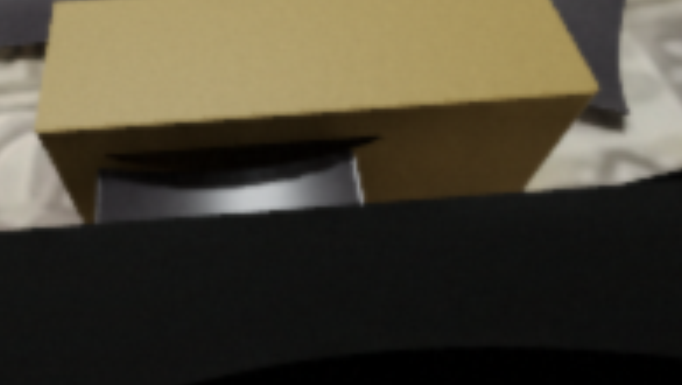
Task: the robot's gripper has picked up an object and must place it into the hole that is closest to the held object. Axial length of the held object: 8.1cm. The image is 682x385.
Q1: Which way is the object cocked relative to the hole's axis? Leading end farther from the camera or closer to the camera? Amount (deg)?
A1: 8 degrees closer

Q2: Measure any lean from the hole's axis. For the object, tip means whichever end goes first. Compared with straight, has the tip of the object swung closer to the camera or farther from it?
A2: closer

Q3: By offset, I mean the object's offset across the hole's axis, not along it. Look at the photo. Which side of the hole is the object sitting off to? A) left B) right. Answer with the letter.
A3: A

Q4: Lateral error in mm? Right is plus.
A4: -3.7 mm
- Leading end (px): [225, 164]
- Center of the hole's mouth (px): [243, 158]
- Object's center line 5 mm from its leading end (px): [226, 189]
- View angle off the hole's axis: 60 degrees
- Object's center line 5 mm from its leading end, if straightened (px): [226, 187]
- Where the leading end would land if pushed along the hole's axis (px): [224, 160]
